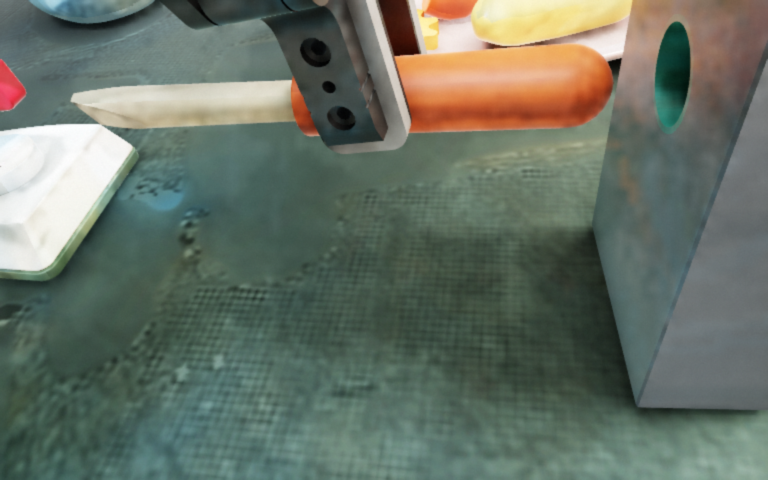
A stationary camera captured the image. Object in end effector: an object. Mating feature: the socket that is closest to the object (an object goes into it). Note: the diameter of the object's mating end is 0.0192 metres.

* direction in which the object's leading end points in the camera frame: [0.95, 0.03, -0.30]
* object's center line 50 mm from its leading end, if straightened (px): [395, 97]
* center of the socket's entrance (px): [671, 75]
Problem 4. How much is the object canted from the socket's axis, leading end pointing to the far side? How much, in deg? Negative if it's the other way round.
-9
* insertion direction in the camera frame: [0.99, -0.02, -0.15]
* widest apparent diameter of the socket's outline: 106 px
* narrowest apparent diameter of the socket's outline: 35 px
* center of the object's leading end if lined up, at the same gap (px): [614, 79]
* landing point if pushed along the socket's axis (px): [668, 80]
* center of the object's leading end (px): [613, 84]
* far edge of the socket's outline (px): [654, 76]
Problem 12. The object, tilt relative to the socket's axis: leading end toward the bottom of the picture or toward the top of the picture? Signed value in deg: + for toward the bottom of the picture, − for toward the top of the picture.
1
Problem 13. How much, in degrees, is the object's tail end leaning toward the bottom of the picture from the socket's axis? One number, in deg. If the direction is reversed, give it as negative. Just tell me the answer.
-1
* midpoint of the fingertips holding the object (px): [375, 90]
